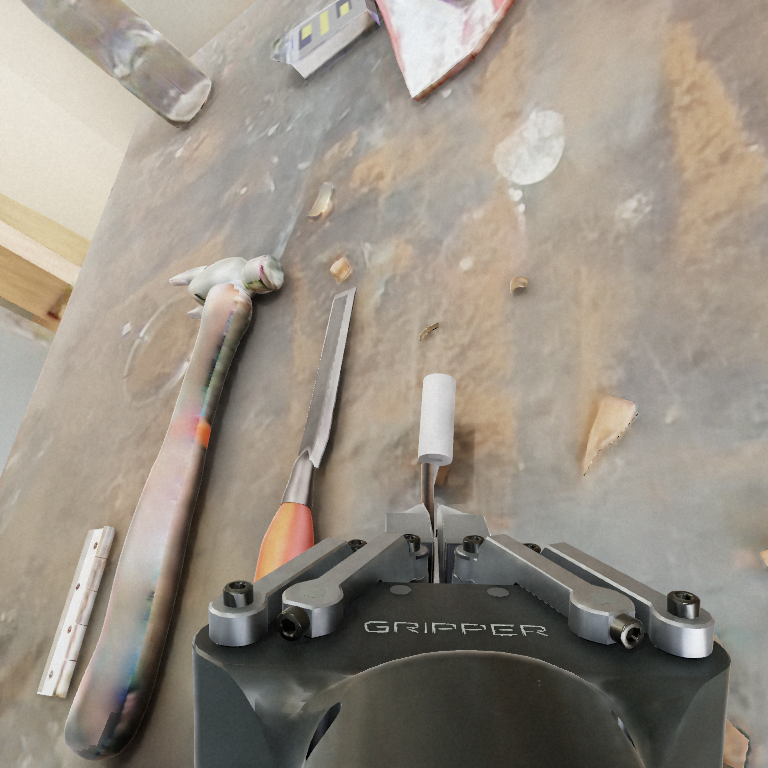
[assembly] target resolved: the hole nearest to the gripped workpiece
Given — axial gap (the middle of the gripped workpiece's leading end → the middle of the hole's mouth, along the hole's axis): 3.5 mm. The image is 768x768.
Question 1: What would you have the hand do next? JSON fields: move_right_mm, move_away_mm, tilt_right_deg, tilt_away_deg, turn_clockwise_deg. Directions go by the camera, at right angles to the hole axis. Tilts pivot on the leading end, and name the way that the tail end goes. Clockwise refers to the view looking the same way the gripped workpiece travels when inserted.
{"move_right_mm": 2.6, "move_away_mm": 4.7, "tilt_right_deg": -4, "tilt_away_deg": 1, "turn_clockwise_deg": 0}
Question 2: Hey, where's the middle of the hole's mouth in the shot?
[435, 459]
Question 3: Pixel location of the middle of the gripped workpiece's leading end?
[427, 463]
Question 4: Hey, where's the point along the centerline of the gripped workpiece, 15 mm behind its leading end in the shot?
[428, 504]
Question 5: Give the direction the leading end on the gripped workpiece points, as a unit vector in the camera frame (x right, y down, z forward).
[0.02, -0.88, 0.48]
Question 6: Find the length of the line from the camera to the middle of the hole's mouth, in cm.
24.6 cm
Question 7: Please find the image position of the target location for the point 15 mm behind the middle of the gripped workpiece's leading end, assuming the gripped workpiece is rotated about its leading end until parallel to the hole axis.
[424, 504]
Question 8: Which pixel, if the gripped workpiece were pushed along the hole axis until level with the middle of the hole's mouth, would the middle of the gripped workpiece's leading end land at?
[428, 454]
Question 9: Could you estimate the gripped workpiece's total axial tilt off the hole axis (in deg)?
4 degrees
